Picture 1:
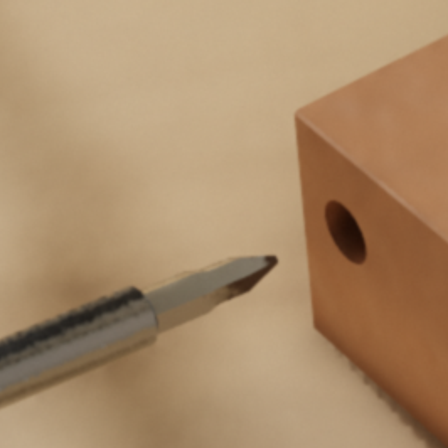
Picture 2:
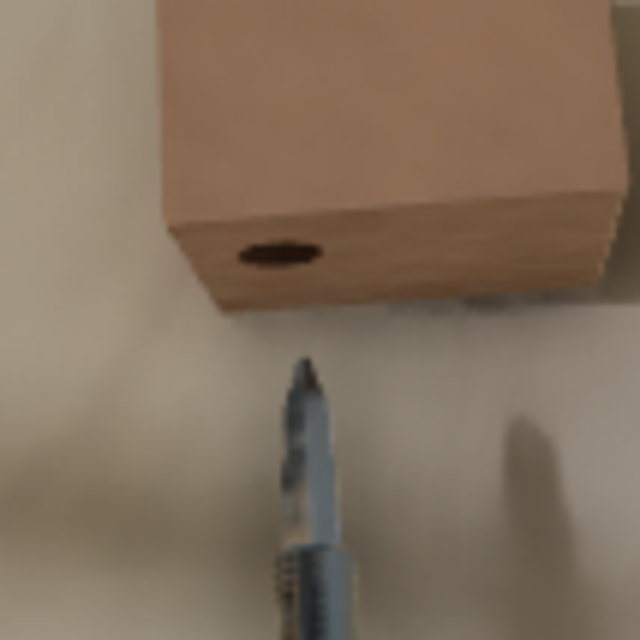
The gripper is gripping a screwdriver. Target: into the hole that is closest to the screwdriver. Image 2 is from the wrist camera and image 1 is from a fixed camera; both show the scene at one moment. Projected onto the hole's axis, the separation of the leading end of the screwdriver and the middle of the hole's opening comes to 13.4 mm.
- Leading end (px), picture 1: x=275, y=259
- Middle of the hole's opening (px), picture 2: x=279, y=254
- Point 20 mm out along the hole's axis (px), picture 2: x=289, y=426
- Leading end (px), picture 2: x=304, y=359
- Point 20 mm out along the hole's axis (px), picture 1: x=227, y=293
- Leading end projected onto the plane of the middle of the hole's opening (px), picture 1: x=354, y=218
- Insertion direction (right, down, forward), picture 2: [-0.07, -0.98, 0.16]

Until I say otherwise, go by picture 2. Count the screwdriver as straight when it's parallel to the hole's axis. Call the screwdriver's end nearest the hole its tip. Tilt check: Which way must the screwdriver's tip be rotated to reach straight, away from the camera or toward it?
The tip must be rotated 5° toward the camera.

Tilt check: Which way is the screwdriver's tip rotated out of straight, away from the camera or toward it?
The tip is rotated 5° away from the camera.
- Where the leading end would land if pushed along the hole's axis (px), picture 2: x=297, y=242

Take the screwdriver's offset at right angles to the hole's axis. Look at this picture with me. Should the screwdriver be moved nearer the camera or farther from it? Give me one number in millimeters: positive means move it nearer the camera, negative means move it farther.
-4.4 mm

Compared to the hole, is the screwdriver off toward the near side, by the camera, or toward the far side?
Toward the near side, 4.4 mm.
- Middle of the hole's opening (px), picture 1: x=345, y=232
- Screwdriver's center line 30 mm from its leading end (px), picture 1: x=91, y=336

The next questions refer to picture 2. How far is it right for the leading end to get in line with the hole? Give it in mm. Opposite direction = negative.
-2.1
